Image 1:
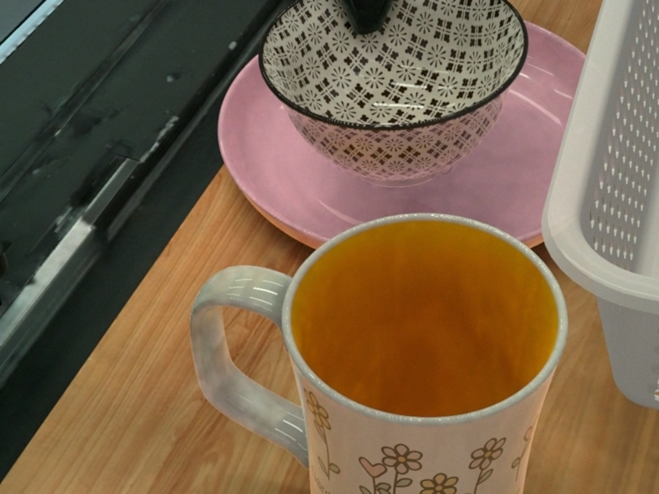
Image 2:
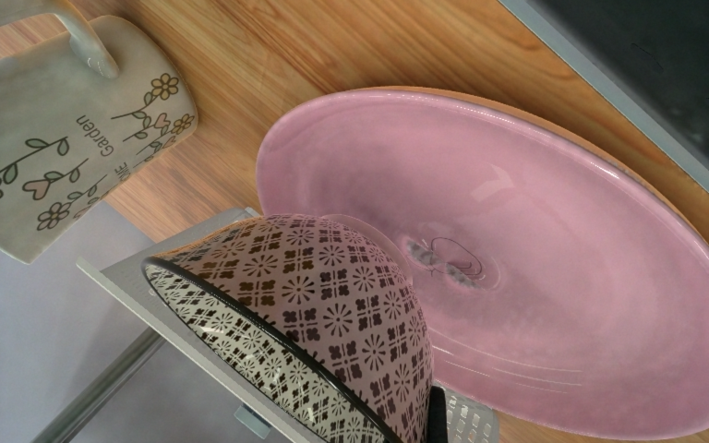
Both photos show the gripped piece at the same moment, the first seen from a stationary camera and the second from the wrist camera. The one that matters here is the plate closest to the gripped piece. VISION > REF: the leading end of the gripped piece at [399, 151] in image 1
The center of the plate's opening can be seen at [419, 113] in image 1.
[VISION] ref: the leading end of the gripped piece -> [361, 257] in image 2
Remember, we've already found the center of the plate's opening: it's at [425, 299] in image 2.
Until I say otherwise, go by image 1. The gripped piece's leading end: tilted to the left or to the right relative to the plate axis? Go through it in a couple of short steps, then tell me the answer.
Leading end at [399, 151]
50 mm back along its center line: [393, 64]
If it were straight, that would be at [399, 64]
The difference has a component of 6.4 px to the left
At about 2.28 px/mm, that's 6.4 / 2.28 = 2.8 mm
Its rear end leans asin(2.8 / 50) = 3° that way, so its leading end points to the right
=> Right

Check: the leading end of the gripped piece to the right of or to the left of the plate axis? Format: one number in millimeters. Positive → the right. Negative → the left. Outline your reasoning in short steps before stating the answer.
Leading end at [399, 151], plate at [419, 113]
Gap along the axis ≈ 3.7 mm
Pushed straight in, it lands at [399, 157]
Its miss has a component of 19.0 px to the left
Scale that way ≈ 2.08 px/mm
Offset = 19.0 / 2.08 = 9.1 mm
=> -9.1

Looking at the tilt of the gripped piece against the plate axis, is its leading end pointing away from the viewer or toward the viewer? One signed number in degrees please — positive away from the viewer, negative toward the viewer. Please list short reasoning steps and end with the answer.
Leading end at [399, 151]
50 mm back along its center line: [393, 64]
If it were straight, that would be at [399, 64]
The difference has a component of 0.4 px away from the viewer
At about 1.35 px/mm, that's 0.4 / 1.35 = 0.3 mm
Its rear end leans asin(0.3 / 50) = 0° that way
=> 0

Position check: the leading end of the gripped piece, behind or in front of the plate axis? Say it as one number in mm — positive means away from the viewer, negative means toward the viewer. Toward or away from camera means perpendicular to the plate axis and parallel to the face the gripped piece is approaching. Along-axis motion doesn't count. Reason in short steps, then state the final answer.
Image 1: leading end at [399, 151], plate at [419, 113]
Image 2: leading end at [361, 257], plate at [425, 299]
Let g be the gap along the axis, d the offset away from image 1's camera, and s the offset to the right in image 1
s ≈ -9.2 mm
In image 1 it looks -18.0 mm out along the axis: 0.79 g + 0.62 d + 0.01 s = -18.0
In image 2 it looks -33.2 mm across the axis (right is positive): 1.0 d - 0.06 s = -33.2
Solving: g = 3.8 mm, d = -33.8 mm
=> -33.8
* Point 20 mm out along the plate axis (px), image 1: [419, 80]
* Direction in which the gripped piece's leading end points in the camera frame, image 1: [0.10, 0.71, 0.70]
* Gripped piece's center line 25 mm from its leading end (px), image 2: [329, 299]
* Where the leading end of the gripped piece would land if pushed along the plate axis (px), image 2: [365, 251]
